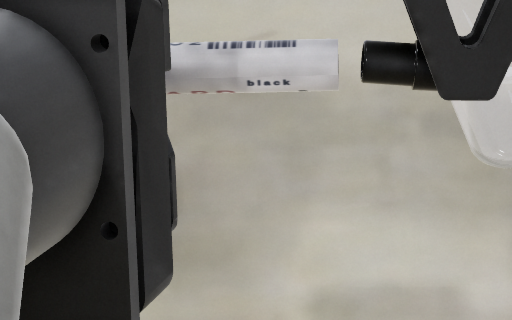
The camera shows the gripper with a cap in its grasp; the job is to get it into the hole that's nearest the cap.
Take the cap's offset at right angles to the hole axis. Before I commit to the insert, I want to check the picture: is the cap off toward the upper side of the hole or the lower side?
It's off toward the upper side in the picture.

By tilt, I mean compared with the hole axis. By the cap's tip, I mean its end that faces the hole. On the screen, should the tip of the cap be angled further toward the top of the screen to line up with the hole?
No

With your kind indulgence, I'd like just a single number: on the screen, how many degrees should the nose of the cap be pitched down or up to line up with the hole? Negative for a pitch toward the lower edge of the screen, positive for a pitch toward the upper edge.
-5°

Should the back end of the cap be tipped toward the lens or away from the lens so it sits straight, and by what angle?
Toward the lens, 3°
